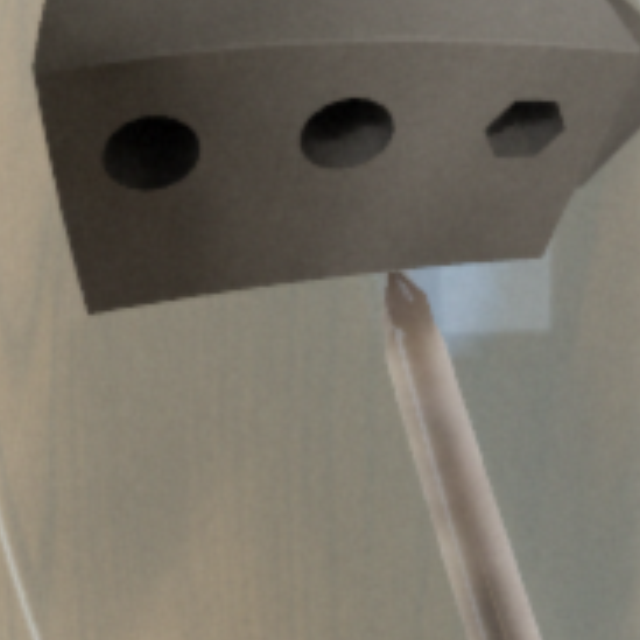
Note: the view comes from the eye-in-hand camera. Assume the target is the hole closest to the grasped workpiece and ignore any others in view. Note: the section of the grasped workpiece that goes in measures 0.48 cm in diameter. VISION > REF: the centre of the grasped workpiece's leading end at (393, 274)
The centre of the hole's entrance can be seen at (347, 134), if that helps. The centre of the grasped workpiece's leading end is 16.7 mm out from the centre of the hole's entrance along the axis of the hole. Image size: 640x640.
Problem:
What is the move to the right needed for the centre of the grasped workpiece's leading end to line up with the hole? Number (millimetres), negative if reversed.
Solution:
-0.4
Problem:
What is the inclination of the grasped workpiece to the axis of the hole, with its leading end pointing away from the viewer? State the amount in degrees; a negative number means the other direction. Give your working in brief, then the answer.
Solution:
Leading end at (393, 274)
30 mm back along its center line: (496, 614)
If it were straight, that would be at (501, 612)
The difference has a component of 0.7 px away from the viewer
At about 2.7 px/mm, that's 0.7 / 2.7 = 0.3 mm
Its back end leans asin(0.3 / 30) = 1° that way, so its leading end points toward the viewer
Answer: -1
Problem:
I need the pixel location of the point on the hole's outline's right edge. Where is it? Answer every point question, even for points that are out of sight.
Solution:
(393, 121)
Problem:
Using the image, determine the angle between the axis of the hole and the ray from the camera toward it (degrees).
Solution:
43°
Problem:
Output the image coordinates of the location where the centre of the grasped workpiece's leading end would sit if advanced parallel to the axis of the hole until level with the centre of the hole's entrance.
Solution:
(354, 144)
